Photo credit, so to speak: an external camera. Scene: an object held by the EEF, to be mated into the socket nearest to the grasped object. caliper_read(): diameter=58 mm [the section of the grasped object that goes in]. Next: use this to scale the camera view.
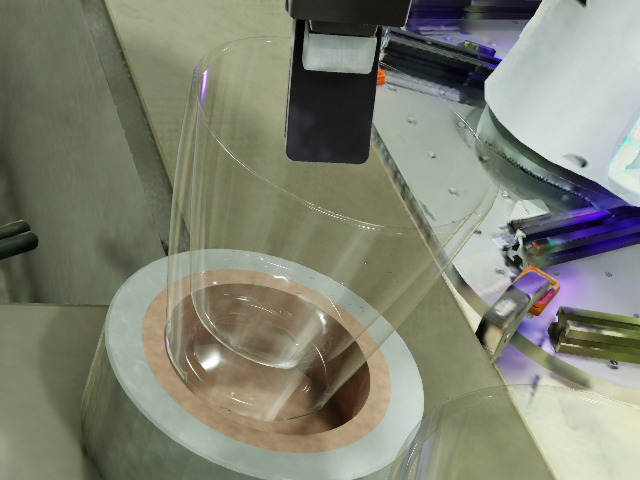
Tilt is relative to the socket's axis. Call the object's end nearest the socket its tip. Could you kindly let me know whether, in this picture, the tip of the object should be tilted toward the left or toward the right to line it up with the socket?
The tip should be tilted toward the right.

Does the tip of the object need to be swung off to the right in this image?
Yes.

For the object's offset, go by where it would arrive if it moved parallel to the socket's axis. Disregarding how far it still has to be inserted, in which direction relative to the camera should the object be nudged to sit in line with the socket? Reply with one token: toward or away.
away

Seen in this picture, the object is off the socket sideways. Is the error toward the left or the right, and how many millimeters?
Toward the left, 4 mm

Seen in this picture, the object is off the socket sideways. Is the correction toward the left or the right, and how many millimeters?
Toward the right, 4 mm

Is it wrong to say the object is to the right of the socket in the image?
Yes
